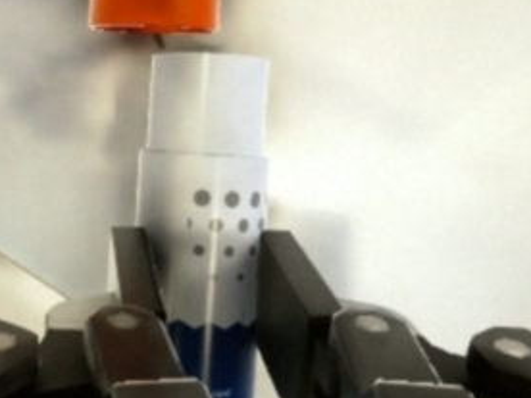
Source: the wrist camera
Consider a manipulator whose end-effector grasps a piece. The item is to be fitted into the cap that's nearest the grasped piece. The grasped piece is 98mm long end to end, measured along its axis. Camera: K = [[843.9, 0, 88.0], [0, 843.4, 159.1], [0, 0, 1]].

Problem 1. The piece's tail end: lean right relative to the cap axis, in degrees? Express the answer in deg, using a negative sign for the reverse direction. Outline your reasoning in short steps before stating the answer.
Leading end at [210, 58]
50 mm back along its center line: [195, 301]
If it were straight, that would be at [198, 298]
The difference has a component of 3.2 px left
At about 4.85 px/mm, that's 3.2 / 4.85 = 0.7 mm
Its tail end leans asin(0.7 / 50) = 1° that way, so its leading end points right
=> -1

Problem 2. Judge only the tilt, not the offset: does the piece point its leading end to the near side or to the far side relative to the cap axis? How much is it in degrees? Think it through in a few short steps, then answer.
If it were straight, the piece would be seen about 89° from end-on
It's seen about 85° from end-on
Its tail end leans 89 - 85 = 4° to the near side, so its leading end points to the far side
=> far side, 4°

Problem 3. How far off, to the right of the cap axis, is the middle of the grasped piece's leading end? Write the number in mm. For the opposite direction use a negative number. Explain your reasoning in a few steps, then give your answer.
Leading end at [210, 58], cap at [153, 29]
Gap along the axis ≈ 5.7 mm
Pushed straight in, it lands at [211, 30]
Its miss has a component of 58.3 px right
Scale that way ≈ 4.87 px/mm
Offset = 58.3 / 4.87 = 12.0 mm
=> +12.0
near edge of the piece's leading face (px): [212, 53]
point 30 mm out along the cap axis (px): [147, 171]
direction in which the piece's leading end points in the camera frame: [0.06, -1.00, -0.03]
